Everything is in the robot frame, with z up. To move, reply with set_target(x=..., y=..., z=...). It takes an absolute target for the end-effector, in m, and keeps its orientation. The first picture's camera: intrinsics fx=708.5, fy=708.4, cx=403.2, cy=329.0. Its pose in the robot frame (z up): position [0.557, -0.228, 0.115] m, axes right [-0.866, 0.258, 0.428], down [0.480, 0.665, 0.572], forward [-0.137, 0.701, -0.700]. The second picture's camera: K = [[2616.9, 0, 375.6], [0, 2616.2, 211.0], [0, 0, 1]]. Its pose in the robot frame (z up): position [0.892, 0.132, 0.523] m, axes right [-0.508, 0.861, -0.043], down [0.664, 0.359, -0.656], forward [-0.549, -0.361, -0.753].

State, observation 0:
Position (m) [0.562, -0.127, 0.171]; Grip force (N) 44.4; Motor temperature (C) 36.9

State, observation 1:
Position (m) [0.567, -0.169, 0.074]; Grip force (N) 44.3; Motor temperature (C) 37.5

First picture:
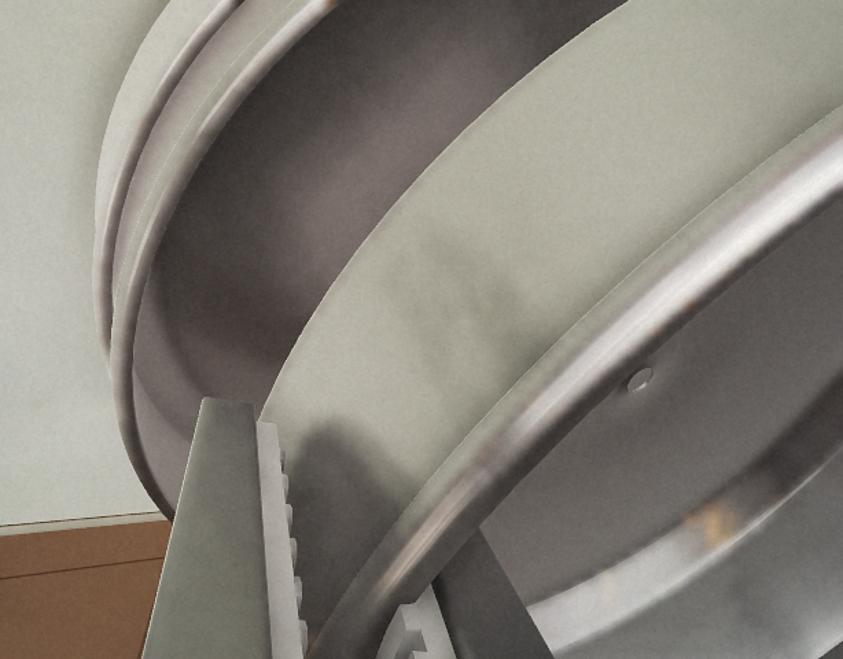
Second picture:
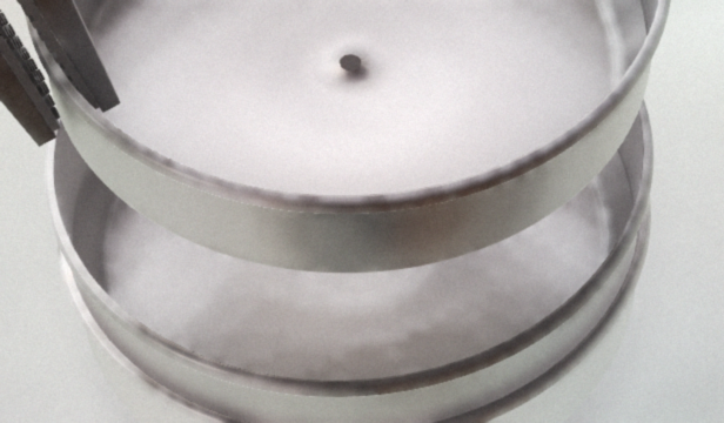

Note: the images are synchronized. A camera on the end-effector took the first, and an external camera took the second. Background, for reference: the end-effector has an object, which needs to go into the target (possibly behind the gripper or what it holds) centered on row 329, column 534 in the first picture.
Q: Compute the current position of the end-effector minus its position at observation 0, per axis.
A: [0.005, -0.042, -0.097]

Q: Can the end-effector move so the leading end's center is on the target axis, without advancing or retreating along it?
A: set_target(x=0.574, y=-0.167, z=0.074)

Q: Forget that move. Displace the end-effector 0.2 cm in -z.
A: set_target(x=0.567, y=-0.169, z=0.072)
